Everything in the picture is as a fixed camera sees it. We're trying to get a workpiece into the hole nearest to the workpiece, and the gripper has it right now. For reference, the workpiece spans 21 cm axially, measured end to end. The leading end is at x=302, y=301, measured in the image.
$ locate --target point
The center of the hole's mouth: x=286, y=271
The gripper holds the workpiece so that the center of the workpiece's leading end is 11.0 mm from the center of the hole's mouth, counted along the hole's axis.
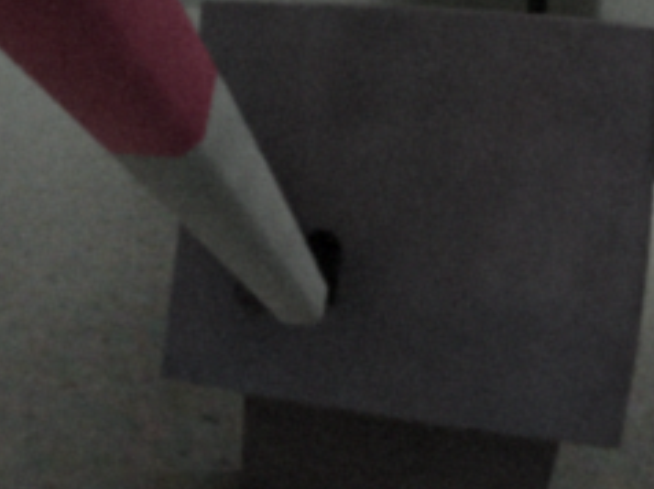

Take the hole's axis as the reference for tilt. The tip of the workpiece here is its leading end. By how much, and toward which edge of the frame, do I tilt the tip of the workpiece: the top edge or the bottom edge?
16° toward the top edge
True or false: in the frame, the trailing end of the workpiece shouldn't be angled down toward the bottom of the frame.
False
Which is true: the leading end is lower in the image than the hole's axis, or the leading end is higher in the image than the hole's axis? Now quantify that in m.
Lower, 0.0027 m
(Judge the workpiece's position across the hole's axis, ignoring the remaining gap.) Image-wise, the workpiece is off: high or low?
Low
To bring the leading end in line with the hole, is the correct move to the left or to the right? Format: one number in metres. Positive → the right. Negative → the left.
-0.0039
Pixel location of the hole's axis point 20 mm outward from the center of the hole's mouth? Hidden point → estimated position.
x=235, y=273
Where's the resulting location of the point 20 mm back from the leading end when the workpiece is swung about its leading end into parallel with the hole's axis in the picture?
x=245, y=315
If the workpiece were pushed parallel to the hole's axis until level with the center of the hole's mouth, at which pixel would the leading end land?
x=322, y=296
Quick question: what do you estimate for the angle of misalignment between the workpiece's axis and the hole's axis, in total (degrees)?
16 degrees
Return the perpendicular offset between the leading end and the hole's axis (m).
0.0047 m
